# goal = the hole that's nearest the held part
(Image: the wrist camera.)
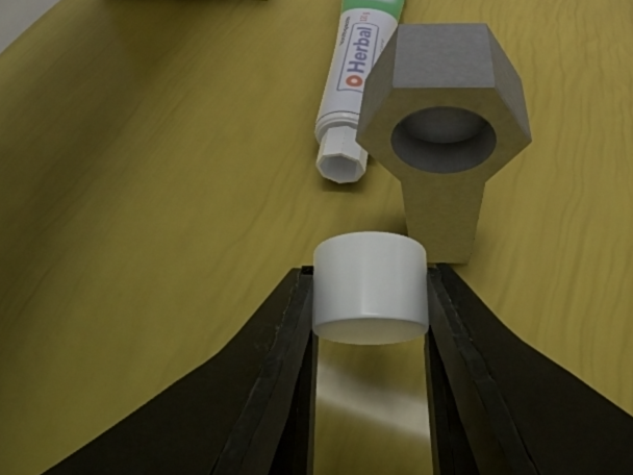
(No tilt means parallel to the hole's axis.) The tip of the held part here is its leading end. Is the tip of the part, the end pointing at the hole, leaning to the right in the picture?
No
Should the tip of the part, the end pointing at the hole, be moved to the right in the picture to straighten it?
Yes
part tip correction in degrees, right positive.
6
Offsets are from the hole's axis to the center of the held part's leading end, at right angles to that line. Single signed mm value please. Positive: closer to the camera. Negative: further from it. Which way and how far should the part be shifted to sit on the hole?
6.0
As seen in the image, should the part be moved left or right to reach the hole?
Right
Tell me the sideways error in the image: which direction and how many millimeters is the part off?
Left, 15.7 mm
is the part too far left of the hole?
yes
